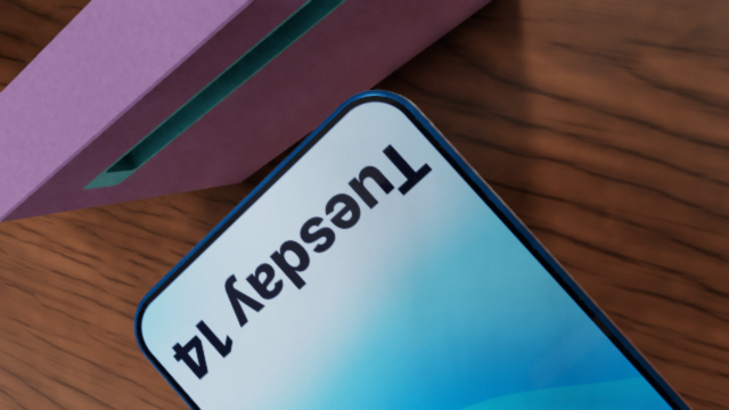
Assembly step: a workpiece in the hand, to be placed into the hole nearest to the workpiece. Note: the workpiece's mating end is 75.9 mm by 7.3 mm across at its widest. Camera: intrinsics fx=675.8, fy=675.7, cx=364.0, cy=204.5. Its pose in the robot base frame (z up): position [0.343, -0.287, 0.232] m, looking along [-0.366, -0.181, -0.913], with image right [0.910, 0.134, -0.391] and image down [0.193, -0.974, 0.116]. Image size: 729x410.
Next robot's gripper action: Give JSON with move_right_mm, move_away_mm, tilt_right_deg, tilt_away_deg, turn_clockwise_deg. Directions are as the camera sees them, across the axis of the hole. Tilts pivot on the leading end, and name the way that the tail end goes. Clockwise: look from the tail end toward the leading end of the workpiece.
{"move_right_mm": 6.7, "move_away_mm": 31.0, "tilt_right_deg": -12, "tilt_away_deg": -2, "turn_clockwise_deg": -11}
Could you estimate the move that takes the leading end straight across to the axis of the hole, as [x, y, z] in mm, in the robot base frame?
[-7.6, -6.6, -30.1]
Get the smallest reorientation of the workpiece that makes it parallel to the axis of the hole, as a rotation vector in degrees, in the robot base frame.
[-6, -5, -10]
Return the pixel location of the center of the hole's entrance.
(218, 90)
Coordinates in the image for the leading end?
(244, 200)
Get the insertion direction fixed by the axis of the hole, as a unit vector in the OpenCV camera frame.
[-0.49, -0.86, 0.10]
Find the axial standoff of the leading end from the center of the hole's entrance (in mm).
34.0
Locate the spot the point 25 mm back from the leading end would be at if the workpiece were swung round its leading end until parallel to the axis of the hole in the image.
(305, 310)
